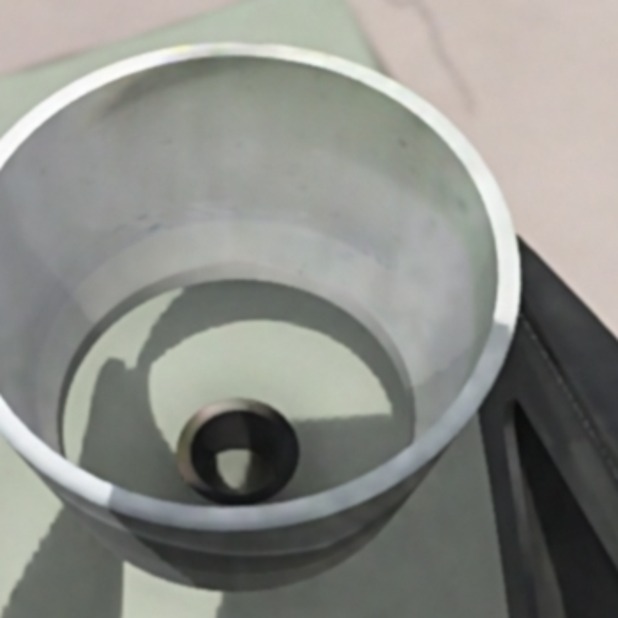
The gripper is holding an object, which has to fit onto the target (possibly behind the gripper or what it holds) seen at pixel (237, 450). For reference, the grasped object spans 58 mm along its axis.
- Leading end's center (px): [236, 422]
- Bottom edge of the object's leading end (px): [239, 592]
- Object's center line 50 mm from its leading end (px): [231, 287]
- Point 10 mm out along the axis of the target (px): [237, 438]

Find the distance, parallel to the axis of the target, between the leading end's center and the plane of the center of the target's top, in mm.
Hard to tell when looking along the axis: probably 0 to 14 mm. A side view would settle it.
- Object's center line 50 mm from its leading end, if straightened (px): [235, 317]
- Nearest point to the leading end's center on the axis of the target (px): [237, 446]
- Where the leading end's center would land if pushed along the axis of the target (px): [236, 427]

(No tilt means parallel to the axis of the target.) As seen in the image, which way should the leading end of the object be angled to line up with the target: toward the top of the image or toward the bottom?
top

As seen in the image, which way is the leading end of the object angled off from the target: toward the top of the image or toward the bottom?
bottom

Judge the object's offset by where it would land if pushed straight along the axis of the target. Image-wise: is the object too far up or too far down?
Too far up

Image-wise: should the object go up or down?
Down
